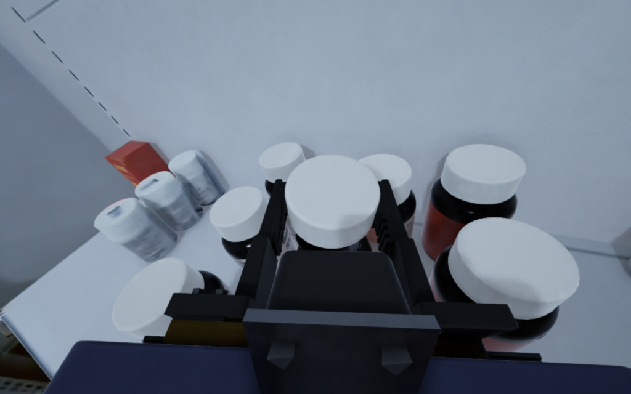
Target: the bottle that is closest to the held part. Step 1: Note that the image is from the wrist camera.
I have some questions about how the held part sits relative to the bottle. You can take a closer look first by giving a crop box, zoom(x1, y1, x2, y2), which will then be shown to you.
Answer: zoom(250, 150, 430, 330)
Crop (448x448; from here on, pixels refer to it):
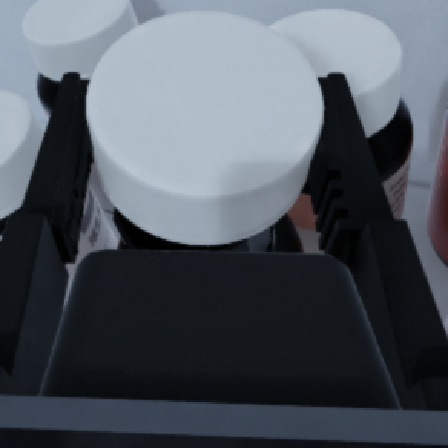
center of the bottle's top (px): (187, 197)
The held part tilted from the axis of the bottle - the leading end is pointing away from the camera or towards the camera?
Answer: away
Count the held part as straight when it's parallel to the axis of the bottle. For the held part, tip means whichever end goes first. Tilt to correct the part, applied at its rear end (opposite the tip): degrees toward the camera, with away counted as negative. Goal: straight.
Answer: -12°
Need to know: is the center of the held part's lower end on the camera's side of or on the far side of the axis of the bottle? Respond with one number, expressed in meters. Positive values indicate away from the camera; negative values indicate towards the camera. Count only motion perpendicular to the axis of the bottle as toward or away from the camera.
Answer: -0.0075
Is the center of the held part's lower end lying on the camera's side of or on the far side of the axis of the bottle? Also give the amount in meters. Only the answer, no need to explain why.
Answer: camera's side, 0.0075 m
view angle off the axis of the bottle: 39°
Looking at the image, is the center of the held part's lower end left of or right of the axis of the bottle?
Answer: right
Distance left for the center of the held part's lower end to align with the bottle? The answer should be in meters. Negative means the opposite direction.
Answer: 0.0065
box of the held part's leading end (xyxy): [94, 63, 308, 245]
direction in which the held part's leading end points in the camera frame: [0.02, 0.58, 0.81]
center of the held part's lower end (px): (200, 144)
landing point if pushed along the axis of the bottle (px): (217, 212)
